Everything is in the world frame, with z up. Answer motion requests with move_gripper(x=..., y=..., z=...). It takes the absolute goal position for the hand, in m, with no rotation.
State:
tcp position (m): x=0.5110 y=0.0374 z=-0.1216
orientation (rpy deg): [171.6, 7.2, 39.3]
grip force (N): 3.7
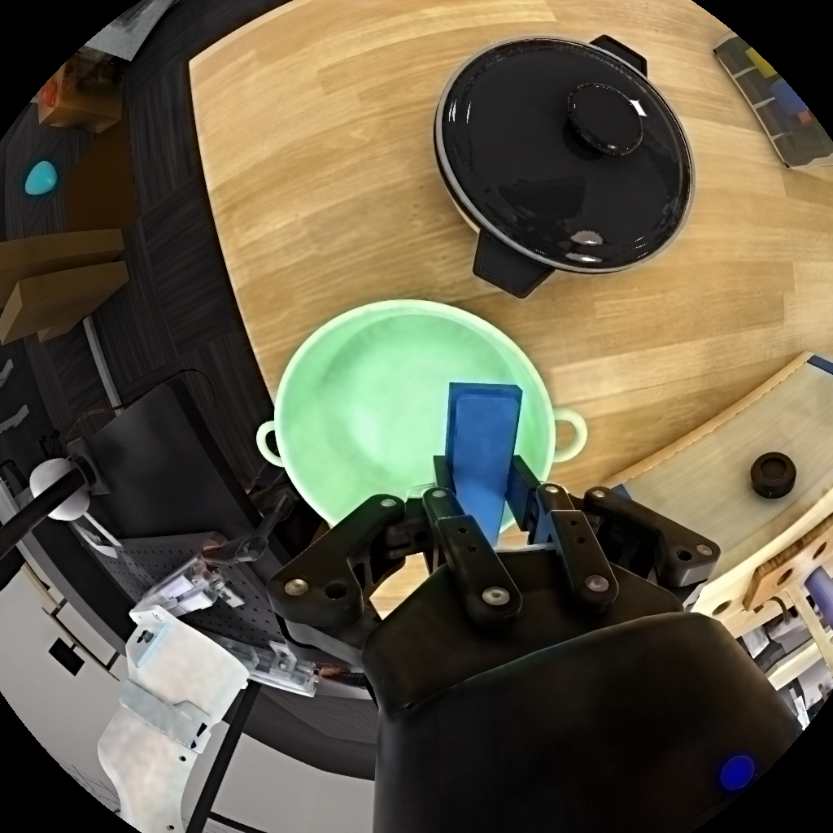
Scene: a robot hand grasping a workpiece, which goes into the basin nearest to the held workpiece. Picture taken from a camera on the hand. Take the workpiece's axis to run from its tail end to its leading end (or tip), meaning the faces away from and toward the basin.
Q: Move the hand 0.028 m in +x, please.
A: move_gripper(x=0.5390, y=0.0374, z=-0.1216)
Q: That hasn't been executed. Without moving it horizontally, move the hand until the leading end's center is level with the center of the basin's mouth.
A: move_gripper(x=0.5110, y=0.0374, z=-0.1296)
